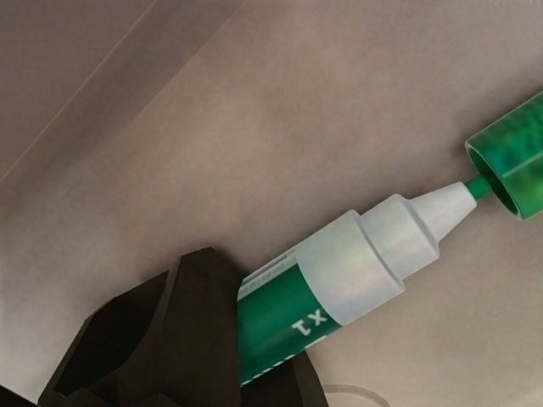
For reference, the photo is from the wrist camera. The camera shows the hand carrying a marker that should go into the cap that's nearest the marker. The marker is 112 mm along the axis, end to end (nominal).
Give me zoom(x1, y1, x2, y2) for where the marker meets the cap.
zoom(273, 70, 543, 340)
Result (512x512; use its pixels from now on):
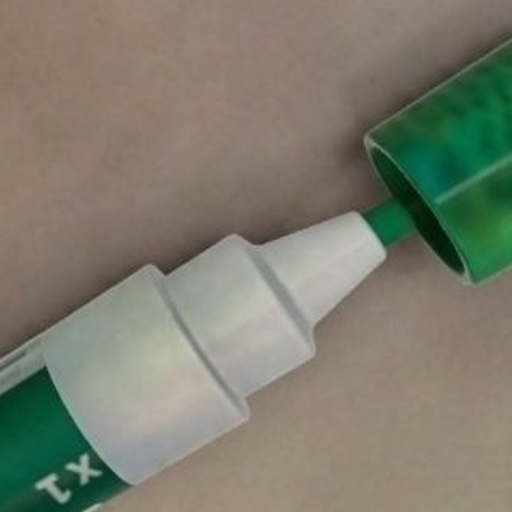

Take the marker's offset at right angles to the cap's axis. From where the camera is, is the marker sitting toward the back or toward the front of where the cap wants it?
front

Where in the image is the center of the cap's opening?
(415, 210)

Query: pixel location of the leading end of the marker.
(406, 211)

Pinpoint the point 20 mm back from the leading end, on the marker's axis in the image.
(217, 328)

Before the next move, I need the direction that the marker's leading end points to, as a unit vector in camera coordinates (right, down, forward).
[0.80, -0.55, -0.23]

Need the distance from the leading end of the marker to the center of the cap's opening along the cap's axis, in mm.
1.0

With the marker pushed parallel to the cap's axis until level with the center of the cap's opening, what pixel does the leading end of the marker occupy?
(416, 205)
